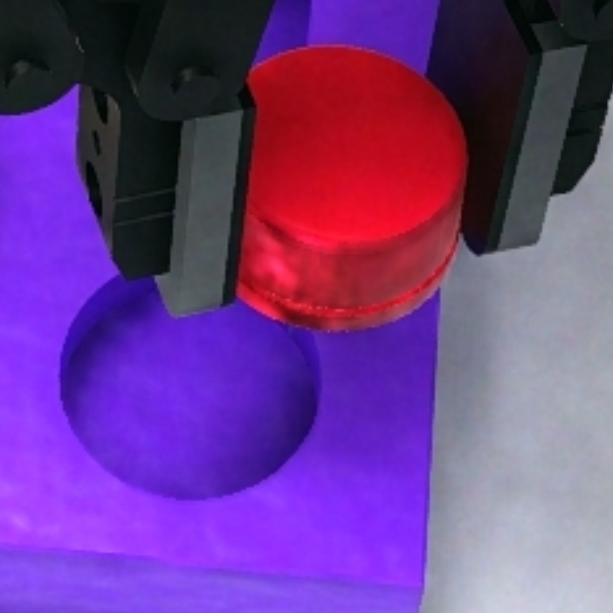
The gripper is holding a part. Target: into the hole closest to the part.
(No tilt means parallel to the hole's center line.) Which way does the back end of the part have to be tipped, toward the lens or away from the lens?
Toward the lens

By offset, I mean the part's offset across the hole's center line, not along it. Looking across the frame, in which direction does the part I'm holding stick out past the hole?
To the right.

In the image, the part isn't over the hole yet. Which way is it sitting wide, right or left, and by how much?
Right, 14.2 mm

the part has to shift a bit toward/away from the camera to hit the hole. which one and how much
toward, 3.3 mm

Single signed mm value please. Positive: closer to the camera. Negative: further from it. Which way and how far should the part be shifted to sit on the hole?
3.3

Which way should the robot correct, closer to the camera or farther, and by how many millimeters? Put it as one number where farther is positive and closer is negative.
-3.3 mm
